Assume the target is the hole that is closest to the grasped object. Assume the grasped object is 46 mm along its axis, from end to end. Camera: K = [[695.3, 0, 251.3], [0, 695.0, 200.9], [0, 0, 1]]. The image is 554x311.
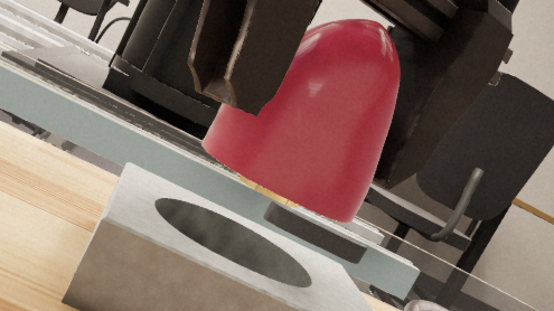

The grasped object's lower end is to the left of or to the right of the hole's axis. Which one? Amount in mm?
2.5 mm right
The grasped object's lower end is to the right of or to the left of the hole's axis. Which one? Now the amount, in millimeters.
2.5 mm right
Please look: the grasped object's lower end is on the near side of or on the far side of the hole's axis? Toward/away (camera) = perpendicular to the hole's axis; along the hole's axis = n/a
Far side
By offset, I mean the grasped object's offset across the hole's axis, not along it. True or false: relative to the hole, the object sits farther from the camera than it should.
True
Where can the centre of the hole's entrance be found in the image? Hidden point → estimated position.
(234, 240)
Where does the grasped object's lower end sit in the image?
(276, 182)
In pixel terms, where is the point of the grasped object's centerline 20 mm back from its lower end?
(314, 110)
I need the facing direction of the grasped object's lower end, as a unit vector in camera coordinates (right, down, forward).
[-0.46, 0.87, 0.17]
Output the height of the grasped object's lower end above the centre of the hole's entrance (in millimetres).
16.8
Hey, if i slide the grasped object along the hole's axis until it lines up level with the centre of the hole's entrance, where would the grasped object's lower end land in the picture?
(245, 240)
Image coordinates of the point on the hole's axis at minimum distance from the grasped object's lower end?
(266, 179)
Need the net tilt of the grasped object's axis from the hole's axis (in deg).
1
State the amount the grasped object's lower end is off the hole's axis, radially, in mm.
6.2
